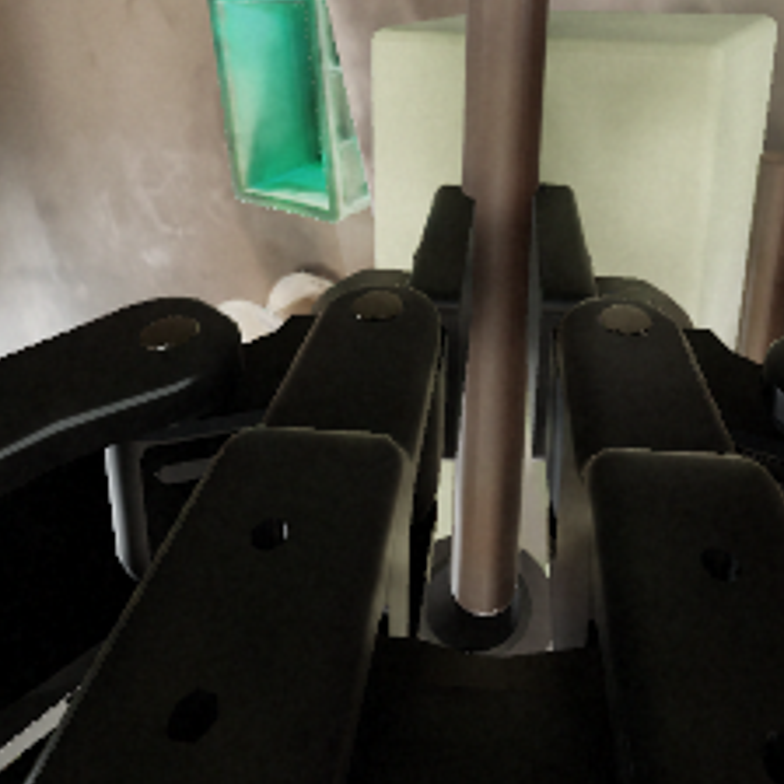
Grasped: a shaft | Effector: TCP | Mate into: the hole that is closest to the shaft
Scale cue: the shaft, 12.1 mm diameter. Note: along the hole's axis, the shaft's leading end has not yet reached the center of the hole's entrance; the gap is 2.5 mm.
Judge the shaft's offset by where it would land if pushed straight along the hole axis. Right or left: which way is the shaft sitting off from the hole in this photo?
right

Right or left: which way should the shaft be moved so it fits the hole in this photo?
left

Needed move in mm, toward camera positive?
1 mm

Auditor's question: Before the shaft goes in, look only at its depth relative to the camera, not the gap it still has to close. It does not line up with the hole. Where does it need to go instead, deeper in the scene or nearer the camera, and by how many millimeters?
Nearer the camera, 1 mm

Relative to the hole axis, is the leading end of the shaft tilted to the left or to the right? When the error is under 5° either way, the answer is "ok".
ok

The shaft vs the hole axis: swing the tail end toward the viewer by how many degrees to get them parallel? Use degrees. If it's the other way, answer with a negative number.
1

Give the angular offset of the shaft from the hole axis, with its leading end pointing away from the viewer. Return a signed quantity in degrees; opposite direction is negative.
-1
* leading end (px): (483, 585)
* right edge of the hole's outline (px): (522, 603)
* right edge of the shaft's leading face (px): (517, 587)
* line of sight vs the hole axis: 40°
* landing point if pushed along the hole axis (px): (483, 596)
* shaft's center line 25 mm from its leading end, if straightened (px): (486, 469)
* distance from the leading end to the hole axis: 2 mm
